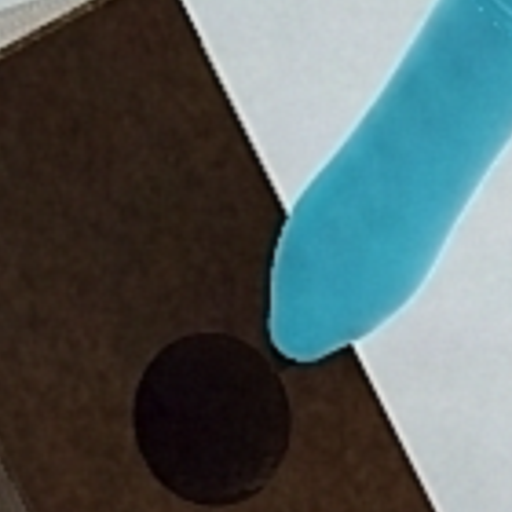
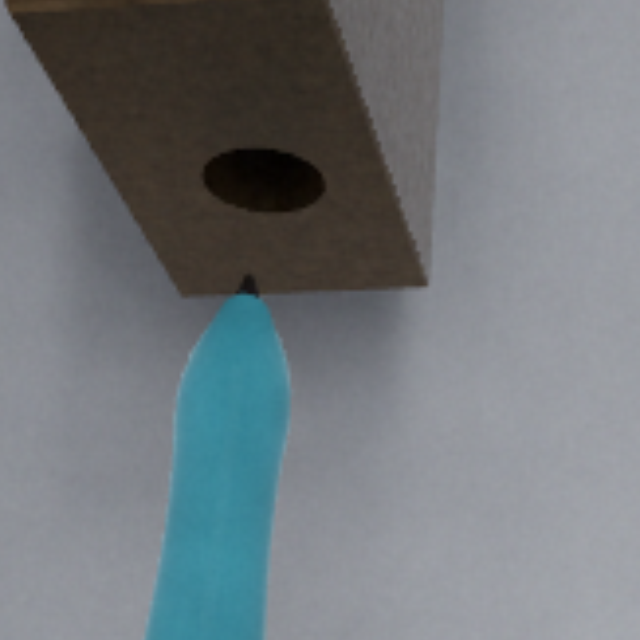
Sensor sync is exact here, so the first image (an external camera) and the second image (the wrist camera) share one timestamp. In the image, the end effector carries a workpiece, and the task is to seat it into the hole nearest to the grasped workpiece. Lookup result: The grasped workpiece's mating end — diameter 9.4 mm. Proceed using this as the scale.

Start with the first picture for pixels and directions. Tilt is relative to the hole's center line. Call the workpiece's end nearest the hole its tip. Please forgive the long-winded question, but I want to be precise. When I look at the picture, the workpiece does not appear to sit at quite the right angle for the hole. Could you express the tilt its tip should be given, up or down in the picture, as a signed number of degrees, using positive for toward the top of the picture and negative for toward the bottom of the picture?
+23°
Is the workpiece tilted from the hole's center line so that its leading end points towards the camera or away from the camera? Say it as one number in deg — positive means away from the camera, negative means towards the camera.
0
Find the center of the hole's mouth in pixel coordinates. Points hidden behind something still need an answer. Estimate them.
(212, 419)
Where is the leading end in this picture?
(274, 370)
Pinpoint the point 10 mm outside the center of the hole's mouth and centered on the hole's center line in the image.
(281, 403)
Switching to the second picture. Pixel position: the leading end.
(250, 274)
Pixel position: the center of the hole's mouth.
(263, 181)
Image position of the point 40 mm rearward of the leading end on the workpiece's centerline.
(207, 618)
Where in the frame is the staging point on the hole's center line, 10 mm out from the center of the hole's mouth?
(255, 278)
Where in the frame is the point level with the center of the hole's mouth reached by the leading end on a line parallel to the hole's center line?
(259, 168)
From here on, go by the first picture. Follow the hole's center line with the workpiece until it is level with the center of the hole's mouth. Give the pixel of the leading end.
(199, 388)
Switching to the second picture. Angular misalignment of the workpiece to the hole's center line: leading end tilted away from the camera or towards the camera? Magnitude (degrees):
away, 23°
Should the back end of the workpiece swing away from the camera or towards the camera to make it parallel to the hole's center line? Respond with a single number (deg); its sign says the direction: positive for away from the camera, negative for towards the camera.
23
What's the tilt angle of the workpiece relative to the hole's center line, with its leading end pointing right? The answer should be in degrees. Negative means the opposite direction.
1
